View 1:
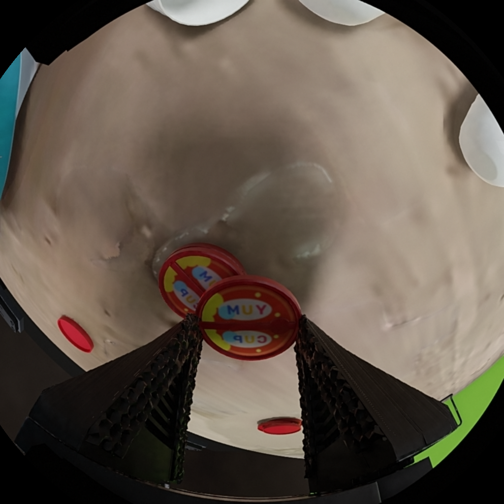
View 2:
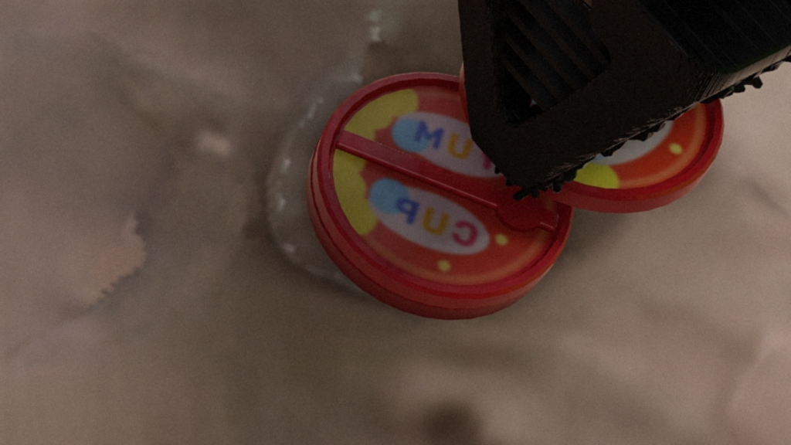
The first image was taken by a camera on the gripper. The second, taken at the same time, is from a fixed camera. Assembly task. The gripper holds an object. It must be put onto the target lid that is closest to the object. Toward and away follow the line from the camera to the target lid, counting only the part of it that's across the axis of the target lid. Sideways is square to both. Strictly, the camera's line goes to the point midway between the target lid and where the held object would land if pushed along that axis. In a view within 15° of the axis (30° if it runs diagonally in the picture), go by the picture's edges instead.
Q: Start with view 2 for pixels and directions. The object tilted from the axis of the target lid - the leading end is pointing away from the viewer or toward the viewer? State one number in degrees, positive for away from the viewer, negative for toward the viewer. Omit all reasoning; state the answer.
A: -3

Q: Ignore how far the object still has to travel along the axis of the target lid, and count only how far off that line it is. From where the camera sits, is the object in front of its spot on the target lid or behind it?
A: behind
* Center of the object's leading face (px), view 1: (248, 321)
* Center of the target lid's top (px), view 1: (200, 293)
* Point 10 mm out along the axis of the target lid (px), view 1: (195, 306)
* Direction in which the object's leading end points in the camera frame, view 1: [0.05, -0.36, 0.93]
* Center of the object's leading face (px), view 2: (589, 104)
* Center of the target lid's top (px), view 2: (448, 178)
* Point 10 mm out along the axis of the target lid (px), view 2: (464, 149)
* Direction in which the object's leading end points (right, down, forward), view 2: [-0.20, 0.58, 0.79]
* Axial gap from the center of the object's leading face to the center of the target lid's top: 13.4 mm
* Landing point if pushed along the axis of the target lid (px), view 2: (564, 144)
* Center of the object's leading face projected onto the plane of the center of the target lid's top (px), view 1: (250, 303)
